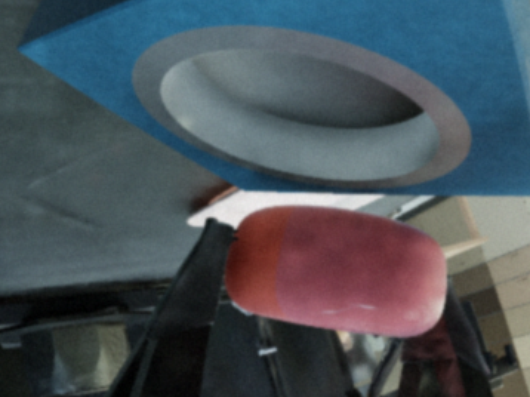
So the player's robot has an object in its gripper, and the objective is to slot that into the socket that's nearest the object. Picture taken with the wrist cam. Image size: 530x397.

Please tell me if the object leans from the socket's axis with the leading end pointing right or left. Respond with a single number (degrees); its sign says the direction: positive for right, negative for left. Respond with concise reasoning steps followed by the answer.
Leading end at (343, 230)
20 mm back along its center line: (331, 302)
If it were straight, that would be at (330, 302)
The difference has a component of 1.4 px right
At about 3.77 px/mm, that's 1.4 / 3.77 = 0.4 mm
Its back end leans asin(0.4 / 20) = 1° that way, so its leading end points left
Answer: -1
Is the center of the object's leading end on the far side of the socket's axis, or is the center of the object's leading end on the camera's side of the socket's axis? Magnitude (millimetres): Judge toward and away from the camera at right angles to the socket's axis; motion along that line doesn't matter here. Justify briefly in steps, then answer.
Leading end at (343, 230), socket at (296, 130)
Gap along the axis ≈ 14.2 mm
Pushed straight in, it lands at (351, 181)
Its miss has a component of 40.0 px away from the camera
Scale that way ≈ 1.37 px/mm
Offset = 40.0 / 1.37 = 29.2 mm
Answer: far side, 29.2 mm
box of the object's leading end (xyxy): [250, 200, 437, 252]
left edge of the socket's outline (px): (164, 105)
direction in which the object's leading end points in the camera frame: [0.16, -0.92, 0.37]
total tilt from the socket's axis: 1°
